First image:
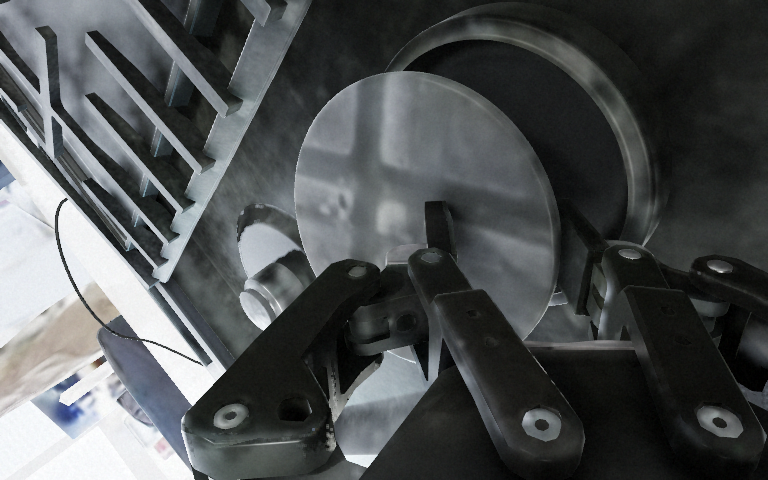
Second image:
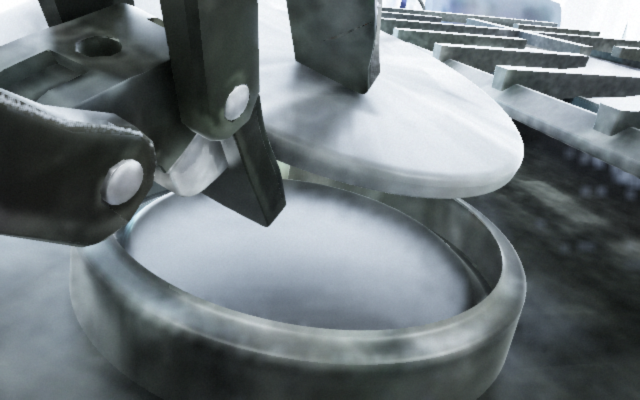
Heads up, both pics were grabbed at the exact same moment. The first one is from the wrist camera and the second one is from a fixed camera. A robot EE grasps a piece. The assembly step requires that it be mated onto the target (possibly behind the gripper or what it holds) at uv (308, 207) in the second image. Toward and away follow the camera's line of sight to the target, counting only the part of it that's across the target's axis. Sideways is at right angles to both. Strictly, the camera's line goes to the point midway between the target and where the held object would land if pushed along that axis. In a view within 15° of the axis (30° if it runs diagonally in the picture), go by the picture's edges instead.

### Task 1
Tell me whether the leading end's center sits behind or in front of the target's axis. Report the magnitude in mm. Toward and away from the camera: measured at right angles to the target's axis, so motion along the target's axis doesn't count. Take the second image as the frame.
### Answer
11.4 mm behind
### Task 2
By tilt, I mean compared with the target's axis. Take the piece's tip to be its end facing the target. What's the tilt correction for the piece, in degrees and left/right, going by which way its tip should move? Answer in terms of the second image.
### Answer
10° right
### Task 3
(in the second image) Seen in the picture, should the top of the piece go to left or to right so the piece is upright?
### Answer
left
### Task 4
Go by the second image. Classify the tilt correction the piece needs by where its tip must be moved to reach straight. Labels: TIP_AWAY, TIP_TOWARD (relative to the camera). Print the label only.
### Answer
TIP_TOWARD
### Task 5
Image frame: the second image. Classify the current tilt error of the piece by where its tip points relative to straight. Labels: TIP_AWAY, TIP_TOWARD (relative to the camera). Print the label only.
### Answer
TIP_AWAY
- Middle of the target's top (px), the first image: (482, 182)
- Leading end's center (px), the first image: (411, 228)
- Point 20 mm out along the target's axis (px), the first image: (455, 205)
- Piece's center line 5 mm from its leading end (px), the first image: (403, 232)
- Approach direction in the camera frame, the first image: [0.63, -0.49, 0.60]
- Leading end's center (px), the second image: (328, 79)
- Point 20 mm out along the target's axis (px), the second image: (319, 141)
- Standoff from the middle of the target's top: 34.7 mm
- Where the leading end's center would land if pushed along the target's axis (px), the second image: (308, 192)
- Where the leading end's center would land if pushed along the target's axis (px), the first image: (460, 188)
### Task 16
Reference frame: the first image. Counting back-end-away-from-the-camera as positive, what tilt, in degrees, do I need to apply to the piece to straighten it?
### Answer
12 degrees
